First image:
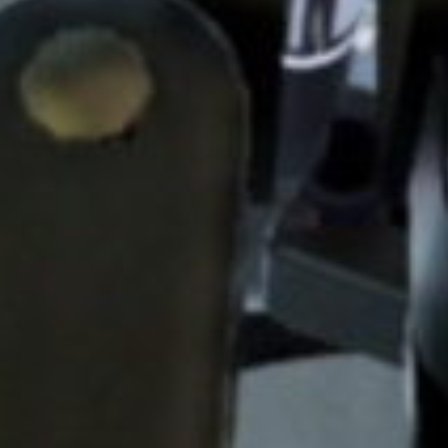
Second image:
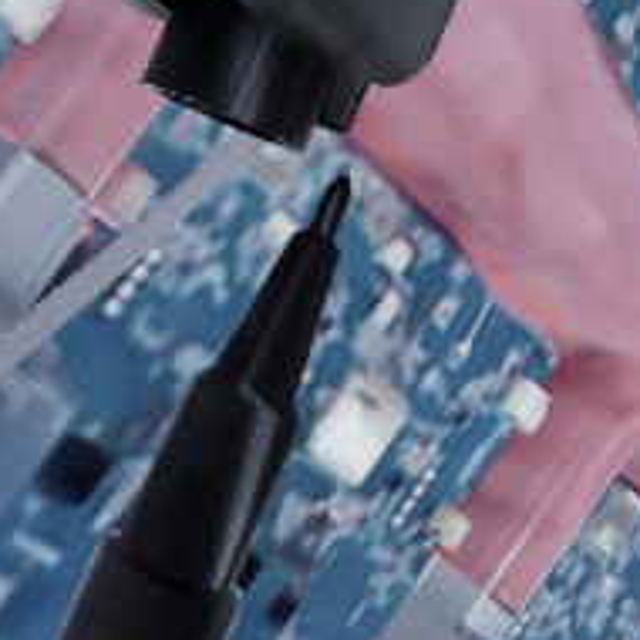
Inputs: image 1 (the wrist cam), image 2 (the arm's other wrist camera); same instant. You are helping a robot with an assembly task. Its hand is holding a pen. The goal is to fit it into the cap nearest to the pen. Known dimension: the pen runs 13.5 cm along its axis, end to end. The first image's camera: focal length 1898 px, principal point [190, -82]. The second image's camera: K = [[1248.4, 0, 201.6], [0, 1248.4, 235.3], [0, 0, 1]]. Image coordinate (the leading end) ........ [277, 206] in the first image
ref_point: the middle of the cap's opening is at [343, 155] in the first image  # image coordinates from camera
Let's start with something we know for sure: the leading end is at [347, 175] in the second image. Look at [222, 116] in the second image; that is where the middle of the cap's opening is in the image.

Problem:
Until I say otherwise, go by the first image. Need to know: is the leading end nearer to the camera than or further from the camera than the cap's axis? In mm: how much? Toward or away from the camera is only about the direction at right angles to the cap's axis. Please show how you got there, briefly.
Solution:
The first image: leading end at [277, 206], cap at [343, 155]
The second image: leading end at [347, 175], cap at [222, 116]
Let g be the gap along the axis, d the offset away from the first image's camera, and s the offset to the right in the first image
s ≈ -5.8 mm
In the first image it looks -5.8 mm out along the axis: 0.41 g + 0.91 d + 0.03 s = -5.8
In the second image it looks 0.2 mm out along the axis: 1.0 g + 0.05 d - 0.06 s = 0.2
Solving: g = 0.2 mm, d = -6.3 mm
So: 6.3 mm nearer
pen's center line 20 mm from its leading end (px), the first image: [287, 118]
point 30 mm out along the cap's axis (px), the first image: [364, 10]
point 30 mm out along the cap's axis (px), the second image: [27, 566]
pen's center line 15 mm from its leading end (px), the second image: [247, 397]
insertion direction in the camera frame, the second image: [0.40, -0.92, -0.02]
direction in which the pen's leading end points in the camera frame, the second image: [0.41, -0.91, -0.01]
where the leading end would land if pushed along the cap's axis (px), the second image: [348, 172]
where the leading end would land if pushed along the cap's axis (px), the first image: [277, 207]
